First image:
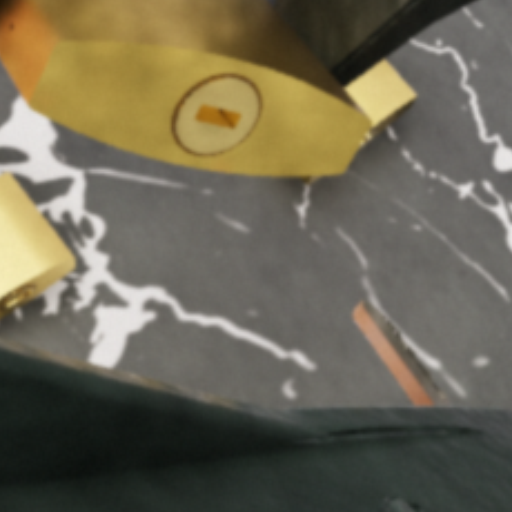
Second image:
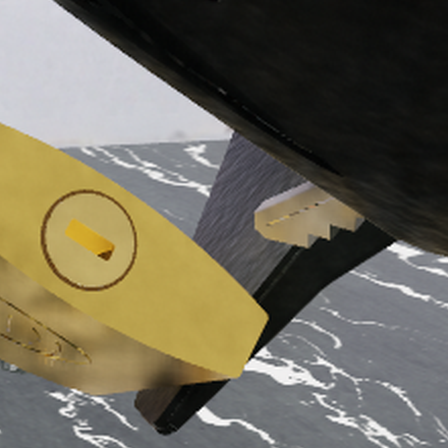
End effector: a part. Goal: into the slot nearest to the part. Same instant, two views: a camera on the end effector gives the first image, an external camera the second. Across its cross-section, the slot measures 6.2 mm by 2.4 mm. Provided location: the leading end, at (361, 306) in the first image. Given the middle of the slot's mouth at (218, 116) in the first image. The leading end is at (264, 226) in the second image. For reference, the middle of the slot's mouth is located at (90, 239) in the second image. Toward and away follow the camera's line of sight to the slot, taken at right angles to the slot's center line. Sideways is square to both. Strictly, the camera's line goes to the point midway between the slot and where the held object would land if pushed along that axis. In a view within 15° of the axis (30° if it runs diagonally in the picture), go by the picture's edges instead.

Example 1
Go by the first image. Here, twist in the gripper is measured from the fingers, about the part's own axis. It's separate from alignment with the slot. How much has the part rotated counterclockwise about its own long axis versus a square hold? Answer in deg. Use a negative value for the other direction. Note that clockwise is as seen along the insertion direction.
-10

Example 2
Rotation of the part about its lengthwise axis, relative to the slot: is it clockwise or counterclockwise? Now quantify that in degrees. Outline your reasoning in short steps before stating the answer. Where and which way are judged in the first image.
Across its leading end, its midline runs from (355, 312) to (366, 300)
Matched to the slot, that would run from (357, 313) to (365, 299)
So it's rolled about 11° clockwise
Final answer: clockwise, 11°

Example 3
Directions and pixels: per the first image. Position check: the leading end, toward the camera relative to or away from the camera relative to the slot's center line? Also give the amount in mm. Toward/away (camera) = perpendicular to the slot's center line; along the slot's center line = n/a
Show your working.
The first image: leading end at (361, 306), slot at (218, 116)
The second image: leading end at (264, 226), slot at (90, 239)
Let g be the gap along the axis, d the offset away from the first image's camera, and s the offset to the right in the first image
s ≈ -0.1 mm
In the first image it looks 25.6 mm out along the axis: 0.69 g + 0.73 d = 25.6
In the second image it looks 4.4 mm across the axis (down is positive): 0.99 d - 0.1 s = 4.4
Solving: g = 32.4 mm, d = 4.4 mm
Final answer: away, 4.4 mm

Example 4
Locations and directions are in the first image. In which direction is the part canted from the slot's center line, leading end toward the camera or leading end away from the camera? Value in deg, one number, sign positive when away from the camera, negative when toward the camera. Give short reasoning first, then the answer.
Leading end at (361, 306)
10 mm back along its center line: (404, 366)
If it were straight, that would be at (407, 367)
The difference has a component of 2.2 px toward the camera
At about 5.16 px/mm, that's 2.2 / 5.16 = 0.4 mm
Its back end leans asin(0.4 / 10) = 2° that way, so its leading end points away from the camera
Final answer: 2

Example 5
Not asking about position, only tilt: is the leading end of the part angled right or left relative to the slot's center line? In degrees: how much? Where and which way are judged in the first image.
right, 1°
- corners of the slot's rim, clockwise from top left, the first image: (201, 104), (243, 113), (234, 129), (192, 120)
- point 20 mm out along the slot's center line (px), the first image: (293, 215)
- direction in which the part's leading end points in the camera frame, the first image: [-0.49, -0.62, 0.61]
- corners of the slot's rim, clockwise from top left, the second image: (72, 217), (116, 245), (107, 262), (63, 234)
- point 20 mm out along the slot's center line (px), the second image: (175, 207)
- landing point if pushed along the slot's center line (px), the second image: (107, 274)
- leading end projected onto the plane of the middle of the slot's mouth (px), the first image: (233, 138)
